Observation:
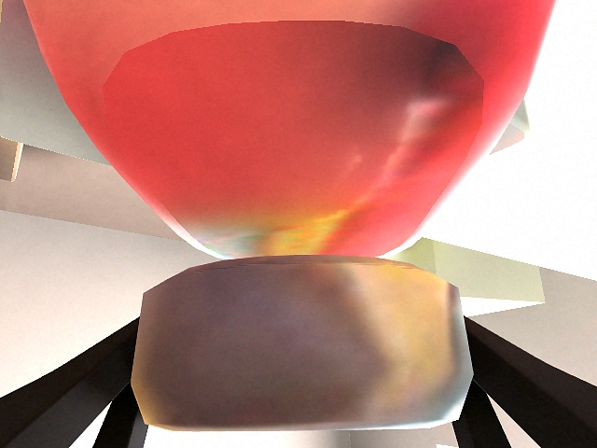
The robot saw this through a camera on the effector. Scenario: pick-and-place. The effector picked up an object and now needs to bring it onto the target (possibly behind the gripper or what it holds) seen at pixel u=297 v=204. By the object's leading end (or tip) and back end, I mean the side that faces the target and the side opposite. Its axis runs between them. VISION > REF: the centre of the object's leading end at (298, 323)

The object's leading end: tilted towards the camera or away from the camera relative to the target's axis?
Away
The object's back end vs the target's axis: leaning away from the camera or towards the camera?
Towards
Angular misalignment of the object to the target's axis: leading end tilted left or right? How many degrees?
1° left
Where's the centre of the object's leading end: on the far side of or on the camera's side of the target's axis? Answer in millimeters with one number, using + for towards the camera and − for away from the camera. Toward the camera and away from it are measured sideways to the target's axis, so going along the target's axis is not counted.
-29.6
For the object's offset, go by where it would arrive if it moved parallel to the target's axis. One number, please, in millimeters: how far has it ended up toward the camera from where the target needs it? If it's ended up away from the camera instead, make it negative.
-29.6 mm
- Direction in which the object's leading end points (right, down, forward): [-0.01, -0.91, 0.42]
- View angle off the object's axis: 78°
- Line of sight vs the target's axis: 68°
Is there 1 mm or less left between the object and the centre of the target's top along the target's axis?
No
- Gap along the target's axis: 27.0 mm
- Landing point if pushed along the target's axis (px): (298, 238)
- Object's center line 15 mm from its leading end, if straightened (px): (298, 375)
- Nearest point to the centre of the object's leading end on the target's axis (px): (297, 309)
